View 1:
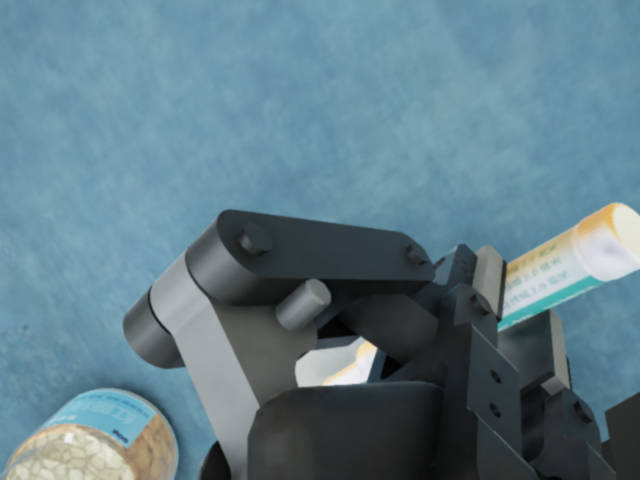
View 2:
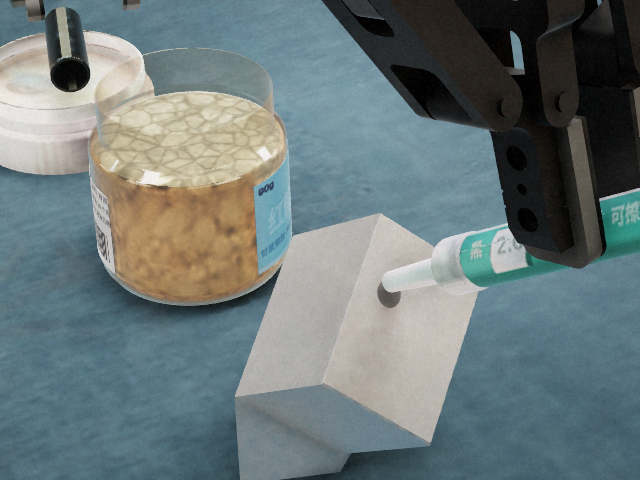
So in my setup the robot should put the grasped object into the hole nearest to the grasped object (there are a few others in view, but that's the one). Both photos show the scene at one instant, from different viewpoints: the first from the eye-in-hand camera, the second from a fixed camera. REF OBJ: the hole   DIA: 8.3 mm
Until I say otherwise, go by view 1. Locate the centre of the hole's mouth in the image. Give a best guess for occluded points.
(333, 385)

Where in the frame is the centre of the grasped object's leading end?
(328, 387)

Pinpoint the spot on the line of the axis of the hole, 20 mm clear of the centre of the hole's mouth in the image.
(363, 368)

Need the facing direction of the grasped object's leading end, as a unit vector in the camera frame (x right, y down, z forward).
[-0.51, 0.43, 0.74]

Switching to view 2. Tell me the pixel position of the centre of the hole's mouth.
(389, 293)

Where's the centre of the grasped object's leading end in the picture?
(390, 281)

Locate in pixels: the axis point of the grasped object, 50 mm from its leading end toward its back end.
(499, 255)

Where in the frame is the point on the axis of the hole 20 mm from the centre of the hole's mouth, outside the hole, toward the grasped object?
(432, 284)

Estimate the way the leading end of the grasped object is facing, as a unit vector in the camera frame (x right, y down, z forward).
[-0.54, 0.16, 0.83]

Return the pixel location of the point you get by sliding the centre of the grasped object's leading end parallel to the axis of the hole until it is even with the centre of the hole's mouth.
(388, 282)

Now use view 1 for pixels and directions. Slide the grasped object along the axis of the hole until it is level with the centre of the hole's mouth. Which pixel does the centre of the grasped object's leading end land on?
(327, 388)

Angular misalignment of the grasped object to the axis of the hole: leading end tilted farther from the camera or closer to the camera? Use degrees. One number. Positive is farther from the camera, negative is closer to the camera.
1.0

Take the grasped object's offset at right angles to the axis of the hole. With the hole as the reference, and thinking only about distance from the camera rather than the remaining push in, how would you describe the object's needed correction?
Further from the camera

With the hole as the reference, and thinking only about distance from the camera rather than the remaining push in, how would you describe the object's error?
Closer to the camera than the target

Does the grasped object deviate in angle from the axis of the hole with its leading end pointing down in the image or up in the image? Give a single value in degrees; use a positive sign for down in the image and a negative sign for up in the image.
-1.6

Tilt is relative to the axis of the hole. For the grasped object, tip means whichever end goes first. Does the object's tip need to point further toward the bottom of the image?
Yes

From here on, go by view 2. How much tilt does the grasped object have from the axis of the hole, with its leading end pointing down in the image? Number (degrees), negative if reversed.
1.2
